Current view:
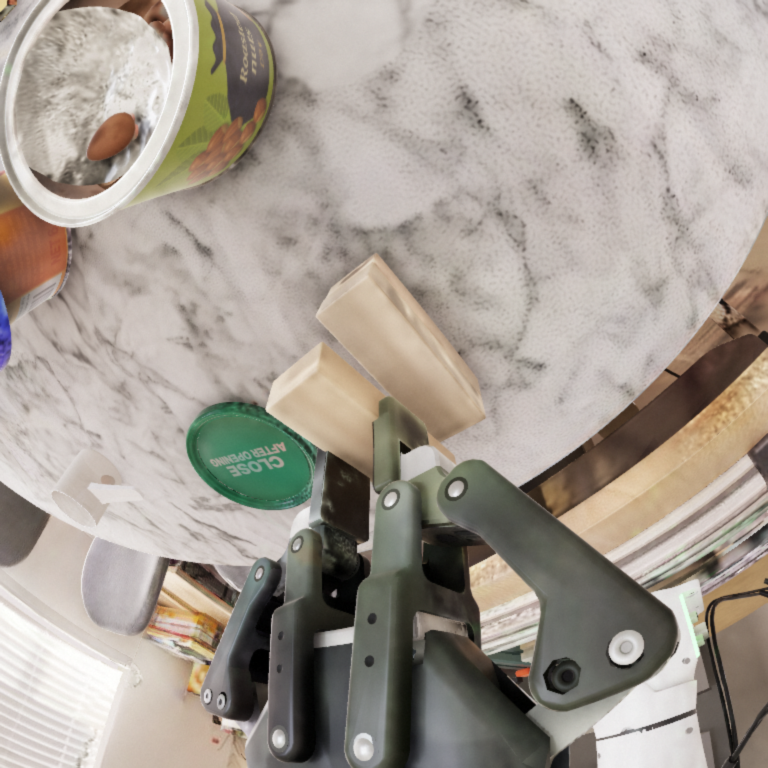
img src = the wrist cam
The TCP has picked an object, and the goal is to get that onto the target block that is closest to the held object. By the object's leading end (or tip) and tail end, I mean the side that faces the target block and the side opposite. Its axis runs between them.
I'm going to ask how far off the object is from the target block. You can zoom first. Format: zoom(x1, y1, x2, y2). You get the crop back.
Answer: zoom(180, 220, 550, 590)
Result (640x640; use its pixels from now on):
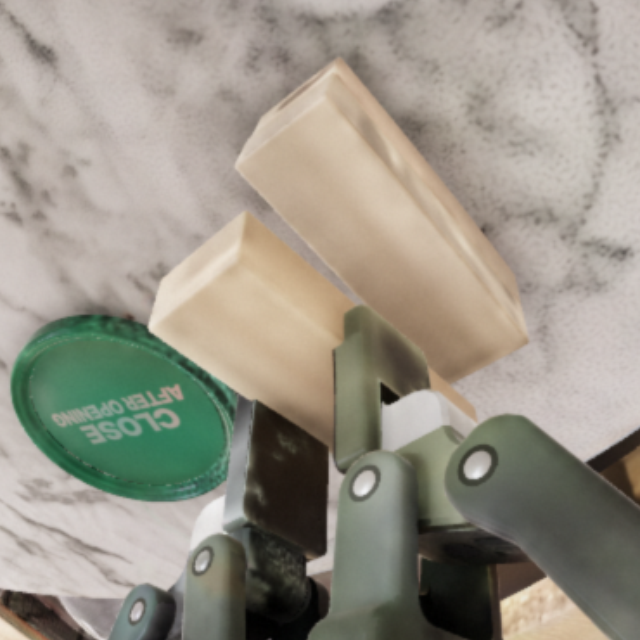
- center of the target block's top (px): (393, 261)
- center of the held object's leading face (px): (332, 350)
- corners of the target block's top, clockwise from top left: (229, 166), (325, 91), (533, 343), (443, 390)
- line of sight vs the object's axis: 45°
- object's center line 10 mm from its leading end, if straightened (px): (328, 382)
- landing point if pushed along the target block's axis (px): (337, 316)

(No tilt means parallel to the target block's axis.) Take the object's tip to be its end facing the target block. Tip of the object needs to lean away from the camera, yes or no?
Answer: Yes

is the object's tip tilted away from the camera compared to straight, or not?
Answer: no

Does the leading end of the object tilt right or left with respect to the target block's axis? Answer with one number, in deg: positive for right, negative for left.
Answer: -6

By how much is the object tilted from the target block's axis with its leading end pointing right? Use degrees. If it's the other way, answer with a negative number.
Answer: -6

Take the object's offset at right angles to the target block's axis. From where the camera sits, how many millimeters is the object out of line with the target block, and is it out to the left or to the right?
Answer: 11.2 mm, to the left

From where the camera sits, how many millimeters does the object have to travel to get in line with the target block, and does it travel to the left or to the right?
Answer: 11.2 mm, to the right

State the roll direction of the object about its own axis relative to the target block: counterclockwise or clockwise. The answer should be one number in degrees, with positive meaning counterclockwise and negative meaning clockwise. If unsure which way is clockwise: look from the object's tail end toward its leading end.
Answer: 1

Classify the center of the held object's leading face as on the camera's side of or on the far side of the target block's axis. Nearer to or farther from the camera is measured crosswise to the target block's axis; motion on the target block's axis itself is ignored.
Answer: far side
